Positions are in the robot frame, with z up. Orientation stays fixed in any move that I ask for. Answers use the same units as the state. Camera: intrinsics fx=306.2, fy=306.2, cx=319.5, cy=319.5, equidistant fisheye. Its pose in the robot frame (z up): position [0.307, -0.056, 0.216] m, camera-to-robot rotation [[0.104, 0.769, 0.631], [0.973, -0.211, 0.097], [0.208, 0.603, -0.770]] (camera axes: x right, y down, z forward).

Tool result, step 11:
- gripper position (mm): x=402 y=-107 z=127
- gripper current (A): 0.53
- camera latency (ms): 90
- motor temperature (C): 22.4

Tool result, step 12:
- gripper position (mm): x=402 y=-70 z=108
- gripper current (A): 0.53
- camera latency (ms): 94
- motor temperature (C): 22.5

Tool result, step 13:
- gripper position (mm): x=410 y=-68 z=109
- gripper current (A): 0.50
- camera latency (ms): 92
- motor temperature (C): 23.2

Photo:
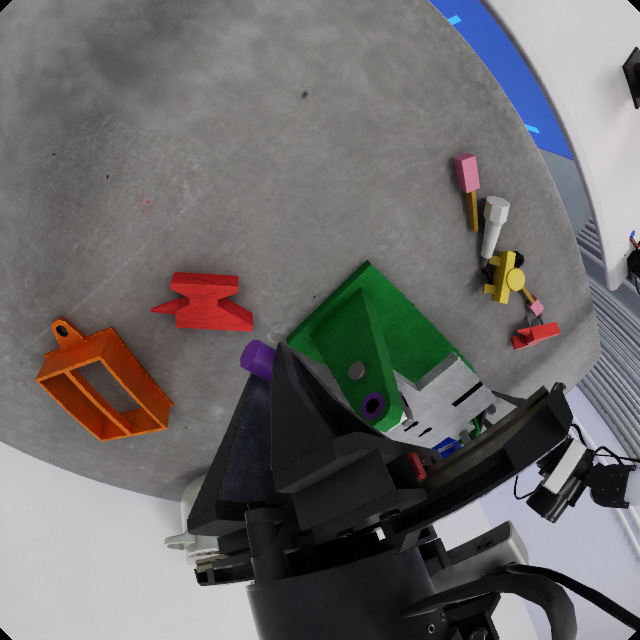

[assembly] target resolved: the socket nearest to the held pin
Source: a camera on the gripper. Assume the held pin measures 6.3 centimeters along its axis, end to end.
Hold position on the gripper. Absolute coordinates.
x=410 y=-68 z=109

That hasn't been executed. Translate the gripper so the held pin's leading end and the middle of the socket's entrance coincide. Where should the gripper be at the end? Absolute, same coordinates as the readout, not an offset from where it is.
x=431 y=-47 z=104

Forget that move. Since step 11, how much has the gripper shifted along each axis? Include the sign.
x=8 y=39 z=-18
